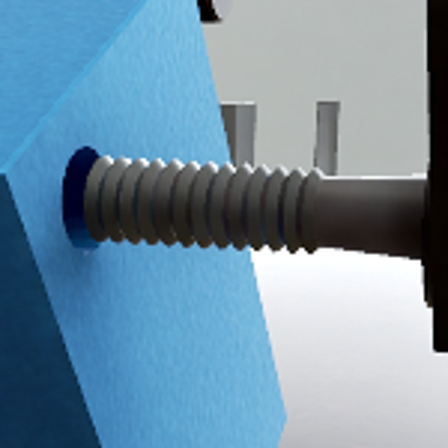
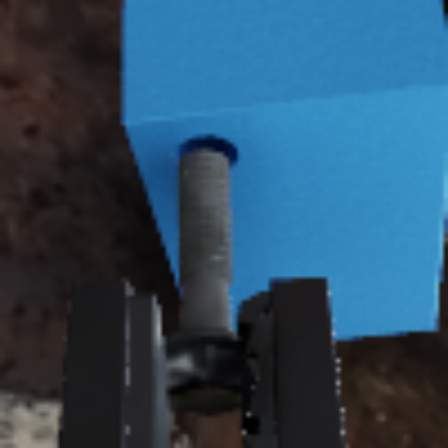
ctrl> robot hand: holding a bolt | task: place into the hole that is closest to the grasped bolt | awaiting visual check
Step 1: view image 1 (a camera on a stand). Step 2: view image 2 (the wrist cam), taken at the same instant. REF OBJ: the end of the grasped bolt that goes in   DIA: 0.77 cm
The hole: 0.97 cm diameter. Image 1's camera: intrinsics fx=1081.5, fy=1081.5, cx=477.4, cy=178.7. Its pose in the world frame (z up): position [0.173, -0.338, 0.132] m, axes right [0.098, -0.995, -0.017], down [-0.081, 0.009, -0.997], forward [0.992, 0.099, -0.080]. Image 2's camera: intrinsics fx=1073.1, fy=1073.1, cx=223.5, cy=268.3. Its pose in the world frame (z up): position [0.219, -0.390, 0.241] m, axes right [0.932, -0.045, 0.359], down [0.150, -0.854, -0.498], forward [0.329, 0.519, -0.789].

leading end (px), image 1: (103, 199)
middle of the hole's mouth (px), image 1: (87, 200)
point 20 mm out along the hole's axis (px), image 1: (304, 198)
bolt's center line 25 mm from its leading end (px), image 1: (378, 215)
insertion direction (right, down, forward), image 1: [-1.00, 0.01, 0.10]
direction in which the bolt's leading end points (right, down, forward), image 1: [-0.99, -0.06, 0.09]
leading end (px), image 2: (203, 164)
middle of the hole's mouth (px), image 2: (206, 156)
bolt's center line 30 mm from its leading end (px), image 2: (206, 351)
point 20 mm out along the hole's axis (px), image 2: (211, 271)
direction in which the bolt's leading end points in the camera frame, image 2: [-0.02, -0.88, 0.47]
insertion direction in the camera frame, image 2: [-0.05, -0.85, 0.52]
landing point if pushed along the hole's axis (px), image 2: (203, 155)
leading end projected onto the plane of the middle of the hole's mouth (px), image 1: (84, 199)
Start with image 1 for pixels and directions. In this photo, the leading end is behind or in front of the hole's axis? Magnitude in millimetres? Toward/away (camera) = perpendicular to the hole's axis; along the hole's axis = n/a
in front, 0.6 mm
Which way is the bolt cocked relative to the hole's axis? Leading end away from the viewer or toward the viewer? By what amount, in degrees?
toward, 0.4 degrees
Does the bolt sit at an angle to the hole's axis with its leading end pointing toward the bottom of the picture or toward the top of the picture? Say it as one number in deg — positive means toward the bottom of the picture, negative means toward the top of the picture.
-3.7
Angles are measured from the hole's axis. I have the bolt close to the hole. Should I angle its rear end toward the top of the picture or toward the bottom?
Top
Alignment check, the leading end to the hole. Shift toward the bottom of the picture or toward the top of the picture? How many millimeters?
down, 0.1 mm
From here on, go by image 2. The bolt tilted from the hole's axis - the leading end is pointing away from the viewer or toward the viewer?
toward
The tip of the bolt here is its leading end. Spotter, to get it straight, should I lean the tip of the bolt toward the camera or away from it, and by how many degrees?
Away from the camera, 3.5°
